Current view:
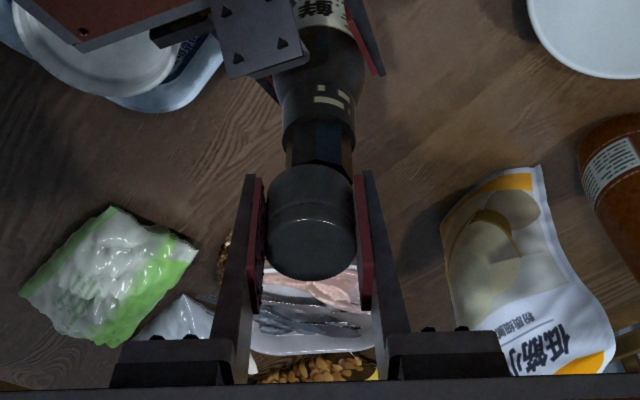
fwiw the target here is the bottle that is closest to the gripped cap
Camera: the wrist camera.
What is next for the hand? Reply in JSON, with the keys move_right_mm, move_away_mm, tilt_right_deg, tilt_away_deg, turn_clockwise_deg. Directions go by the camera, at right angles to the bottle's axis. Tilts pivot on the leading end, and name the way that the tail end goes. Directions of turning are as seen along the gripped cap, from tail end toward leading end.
{"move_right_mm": 2.9, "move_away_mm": 2.9, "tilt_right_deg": -1, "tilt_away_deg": 7, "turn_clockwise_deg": 0}
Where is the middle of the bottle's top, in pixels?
(318, 184)
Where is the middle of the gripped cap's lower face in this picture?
(310, 199)
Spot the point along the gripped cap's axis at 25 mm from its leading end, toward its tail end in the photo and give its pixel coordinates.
(310, 248)
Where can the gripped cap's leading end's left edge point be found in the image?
(266, 199)
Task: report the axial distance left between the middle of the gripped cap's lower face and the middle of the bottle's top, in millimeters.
10.2 mm
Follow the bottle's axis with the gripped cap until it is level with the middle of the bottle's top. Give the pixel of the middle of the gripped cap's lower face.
(310, 179)
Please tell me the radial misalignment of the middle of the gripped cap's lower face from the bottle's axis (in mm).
4.1 mm
